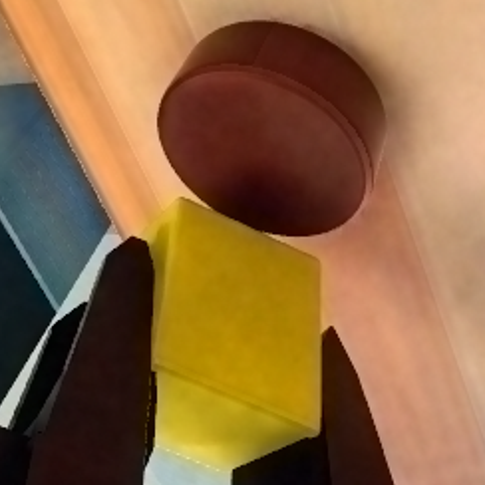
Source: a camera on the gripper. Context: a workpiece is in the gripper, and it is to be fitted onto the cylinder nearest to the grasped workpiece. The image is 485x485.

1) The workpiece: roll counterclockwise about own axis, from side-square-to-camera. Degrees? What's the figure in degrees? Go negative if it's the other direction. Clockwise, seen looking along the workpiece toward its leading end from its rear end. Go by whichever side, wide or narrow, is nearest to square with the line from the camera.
-26

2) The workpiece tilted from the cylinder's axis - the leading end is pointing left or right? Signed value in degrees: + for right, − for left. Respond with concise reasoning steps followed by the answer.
Leading end at (213, 257)
20 mm back along its center line: (199, 366)
If it were straight, that would be at (171, 350)
The difference has a component of 32.7 px right
At about 6.17 px/mm, that's 32.7 / 6.17 = 5.3 mm
Its rear end leans asin(5.3 / 20) = 15° that way, so its leading end points left
Answer: -15

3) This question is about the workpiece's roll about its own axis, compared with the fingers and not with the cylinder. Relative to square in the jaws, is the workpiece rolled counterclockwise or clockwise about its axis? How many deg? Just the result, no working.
0 degrees

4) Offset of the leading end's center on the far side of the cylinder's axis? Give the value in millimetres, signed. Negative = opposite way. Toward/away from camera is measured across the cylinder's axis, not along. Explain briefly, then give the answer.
Leading end at (213, 257), cylinder at (256, 159)
Gap along the axis ≈ 11.8 mm
Pushed straight on, it lands at (233, 212)
Its miss has a component of 57.4 px farther from the camera
Scale that way ≈ 3.37 px/mm
Offset = 57.4 / 3.37 = 17.0 mm
Answer: 17.0

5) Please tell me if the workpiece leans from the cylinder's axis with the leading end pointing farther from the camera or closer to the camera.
closer

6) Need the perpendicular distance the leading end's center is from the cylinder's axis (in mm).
17.0 mm
